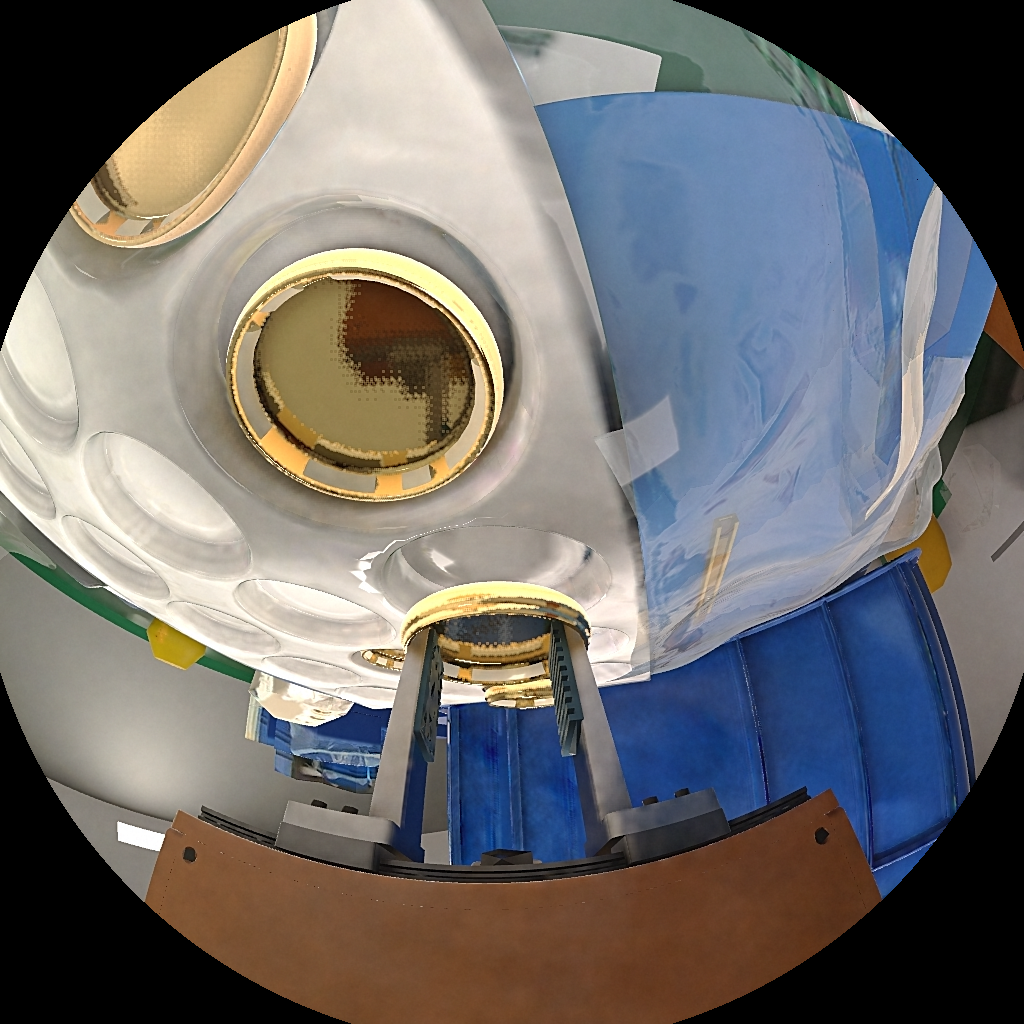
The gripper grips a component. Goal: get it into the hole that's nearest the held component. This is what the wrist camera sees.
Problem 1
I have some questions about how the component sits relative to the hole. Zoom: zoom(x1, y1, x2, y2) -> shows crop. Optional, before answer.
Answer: zoom(320, 400, 710, 790)
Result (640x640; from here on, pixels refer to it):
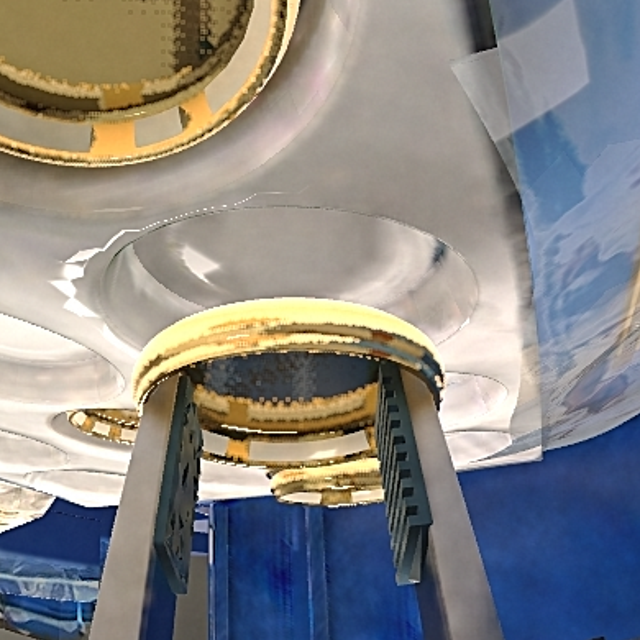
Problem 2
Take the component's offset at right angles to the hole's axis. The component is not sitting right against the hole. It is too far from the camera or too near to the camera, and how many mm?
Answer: Too far from the camera, by 4.0 mm.
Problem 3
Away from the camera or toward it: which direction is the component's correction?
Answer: Toward the camera.
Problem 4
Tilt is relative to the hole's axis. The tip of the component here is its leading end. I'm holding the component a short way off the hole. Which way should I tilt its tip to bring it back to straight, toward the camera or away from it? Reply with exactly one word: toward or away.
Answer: toward
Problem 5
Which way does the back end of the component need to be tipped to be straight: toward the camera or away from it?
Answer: The back end needs to be tipped away from the camera.
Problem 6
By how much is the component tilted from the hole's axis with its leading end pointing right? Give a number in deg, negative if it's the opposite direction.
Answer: 0
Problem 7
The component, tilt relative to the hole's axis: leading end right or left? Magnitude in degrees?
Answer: 0°
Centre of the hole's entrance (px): x=289, y=319
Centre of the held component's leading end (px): x=288, y=377
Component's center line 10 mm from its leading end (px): x=289, y=418
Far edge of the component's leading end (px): x=290, y=432
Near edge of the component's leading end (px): x=285, y=292
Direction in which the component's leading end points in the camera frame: [-0.05, -0.70, 0.71]
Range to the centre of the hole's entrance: 13.7 cm
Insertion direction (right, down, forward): [-0.05, -0.79, 0.61]
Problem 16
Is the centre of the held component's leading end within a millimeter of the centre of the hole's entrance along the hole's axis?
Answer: No
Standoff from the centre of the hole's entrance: 12.5 mm
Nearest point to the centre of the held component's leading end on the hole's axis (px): x=291, y=371
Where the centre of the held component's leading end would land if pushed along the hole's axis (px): x=286, y=326
